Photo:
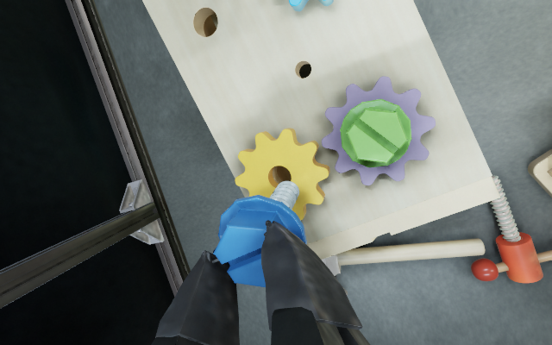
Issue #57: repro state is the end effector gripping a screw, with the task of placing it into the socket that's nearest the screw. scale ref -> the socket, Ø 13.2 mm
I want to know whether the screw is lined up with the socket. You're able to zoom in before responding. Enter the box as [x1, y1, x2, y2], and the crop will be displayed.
[240, 140, 340, 240]
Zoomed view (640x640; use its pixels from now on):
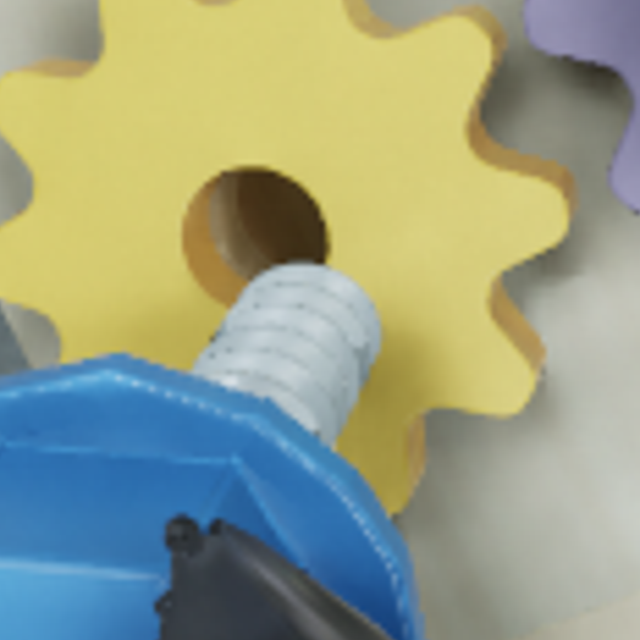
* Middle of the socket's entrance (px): (254,241)
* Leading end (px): (319,323)
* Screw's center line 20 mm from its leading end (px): (255,437)
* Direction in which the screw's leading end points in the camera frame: [0.26, -0.34, 0.90]
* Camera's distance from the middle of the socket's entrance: 16.7 cm
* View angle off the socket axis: 19.7°
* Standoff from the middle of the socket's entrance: 14.8 mm
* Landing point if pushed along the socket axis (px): (356,278)
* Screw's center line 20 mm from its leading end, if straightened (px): (256,400)
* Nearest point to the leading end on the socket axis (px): (207,283)
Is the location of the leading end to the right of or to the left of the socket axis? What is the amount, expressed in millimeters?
Right, 9.2 mm
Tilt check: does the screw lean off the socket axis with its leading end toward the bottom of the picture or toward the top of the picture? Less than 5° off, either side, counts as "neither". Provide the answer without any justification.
Up
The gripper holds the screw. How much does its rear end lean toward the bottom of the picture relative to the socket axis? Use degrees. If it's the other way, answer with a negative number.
8.0
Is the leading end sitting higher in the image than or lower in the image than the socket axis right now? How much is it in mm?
Lower, 2.7 mm
